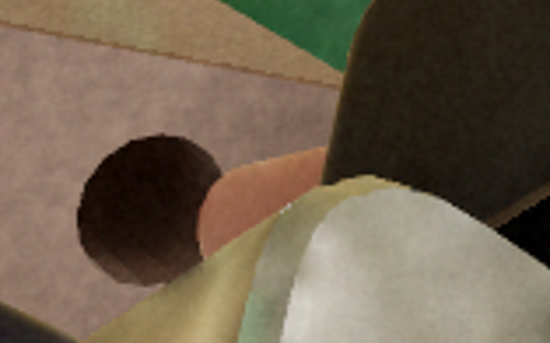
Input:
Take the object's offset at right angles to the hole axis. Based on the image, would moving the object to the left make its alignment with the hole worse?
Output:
No
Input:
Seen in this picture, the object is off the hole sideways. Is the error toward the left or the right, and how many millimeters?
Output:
Toward the right, 1 mm
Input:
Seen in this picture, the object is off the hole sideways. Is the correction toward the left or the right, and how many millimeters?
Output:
Toward the left, 1 mm
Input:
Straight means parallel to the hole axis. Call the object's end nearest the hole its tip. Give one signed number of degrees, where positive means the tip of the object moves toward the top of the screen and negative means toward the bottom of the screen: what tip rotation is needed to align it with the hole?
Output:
19.2
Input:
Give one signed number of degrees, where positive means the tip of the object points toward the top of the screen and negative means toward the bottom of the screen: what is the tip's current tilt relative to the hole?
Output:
-19.2
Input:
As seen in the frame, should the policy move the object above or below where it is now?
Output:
Below
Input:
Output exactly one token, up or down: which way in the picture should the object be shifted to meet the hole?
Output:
down
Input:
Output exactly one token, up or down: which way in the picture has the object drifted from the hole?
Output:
up
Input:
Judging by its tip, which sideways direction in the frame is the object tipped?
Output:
Left
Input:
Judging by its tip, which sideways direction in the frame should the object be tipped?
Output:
Right
